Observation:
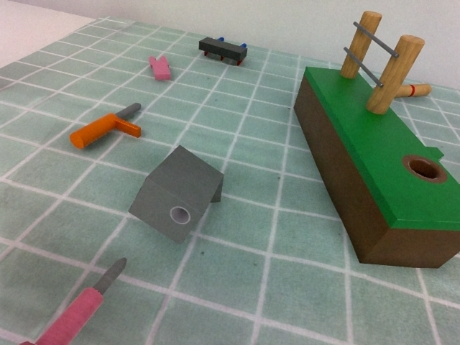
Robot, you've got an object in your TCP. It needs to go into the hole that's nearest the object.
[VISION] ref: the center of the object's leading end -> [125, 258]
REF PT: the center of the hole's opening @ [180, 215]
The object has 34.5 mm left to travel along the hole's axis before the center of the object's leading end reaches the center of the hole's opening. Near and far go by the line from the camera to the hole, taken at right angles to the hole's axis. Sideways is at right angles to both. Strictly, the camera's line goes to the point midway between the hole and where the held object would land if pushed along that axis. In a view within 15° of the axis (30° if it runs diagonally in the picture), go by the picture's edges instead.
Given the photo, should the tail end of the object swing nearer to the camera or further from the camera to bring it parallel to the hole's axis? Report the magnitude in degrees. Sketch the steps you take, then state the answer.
If it were straight, the object would be seen about 55° from end-on
It's seen about 54° from end-on
Its tail end leans 55 - 54 = 1° nearer to the camera, so its leading end points further from the camera
So: 1° further

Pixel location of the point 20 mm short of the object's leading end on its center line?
[92, 296]

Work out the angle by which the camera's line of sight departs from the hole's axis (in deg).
43

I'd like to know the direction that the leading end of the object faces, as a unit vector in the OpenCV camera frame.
[0.25, -0.40, 0.88]

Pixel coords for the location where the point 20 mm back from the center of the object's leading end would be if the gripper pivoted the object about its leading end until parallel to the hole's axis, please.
[94, 299]

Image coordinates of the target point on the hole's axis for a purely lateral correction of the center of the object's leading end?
[149, 264]

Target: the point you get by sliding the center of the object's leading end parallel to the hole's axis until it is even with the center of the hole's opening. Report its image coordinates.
[160, 211]

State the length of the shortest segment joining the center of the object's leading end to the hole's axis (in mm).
10.9
